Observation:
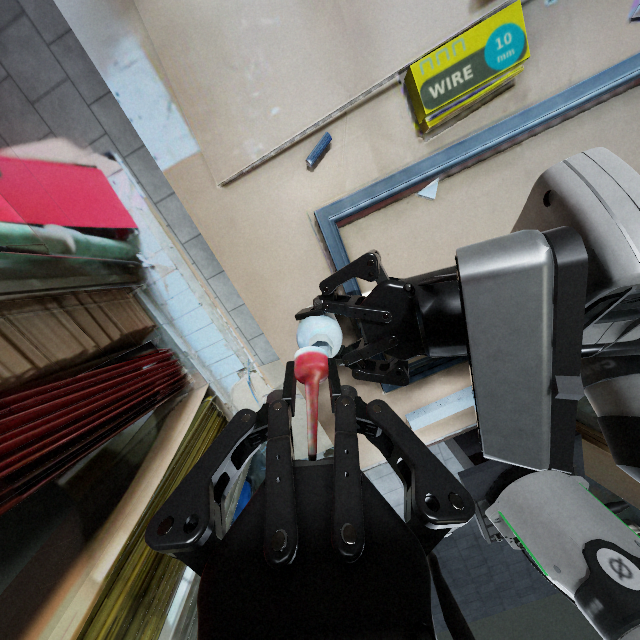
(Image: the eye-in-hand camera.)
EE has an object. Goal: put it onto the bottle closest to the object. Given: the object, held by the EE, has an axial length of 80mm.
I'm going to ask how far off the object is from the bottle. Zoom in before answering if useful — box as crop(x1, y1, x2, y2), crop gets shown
crop(210, 280, 390, 460)
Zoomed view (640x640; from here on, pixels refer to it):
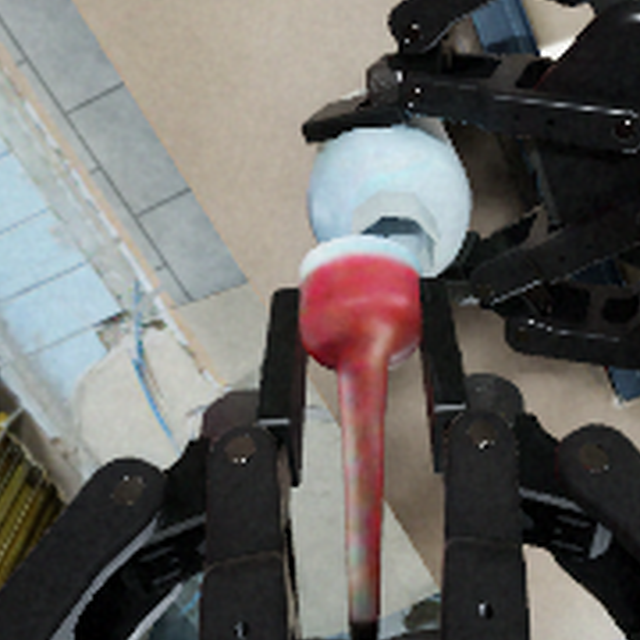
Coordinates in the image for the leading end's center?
(360, 276)
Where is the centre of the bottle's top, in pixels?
(394, 254)
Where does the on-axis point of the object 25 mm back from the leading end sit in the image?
(362, 365)
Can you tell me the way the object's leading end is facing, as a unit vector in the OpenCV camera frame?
[-0.05, -0.64, 0.77]
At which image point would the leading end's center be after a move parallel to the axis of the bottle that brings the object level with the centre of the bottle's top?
(360, 256)
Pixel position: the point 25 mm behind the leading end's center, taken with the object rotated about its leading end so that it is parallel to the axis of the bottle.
(360, 332)
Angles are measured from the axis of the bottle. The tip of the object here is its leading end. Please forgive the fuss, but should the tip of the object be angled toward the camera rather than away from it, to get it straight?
No
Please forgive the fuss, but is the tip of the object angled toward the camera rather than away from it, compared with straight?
Yes
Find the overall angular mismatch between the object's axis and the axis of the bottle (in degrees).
22
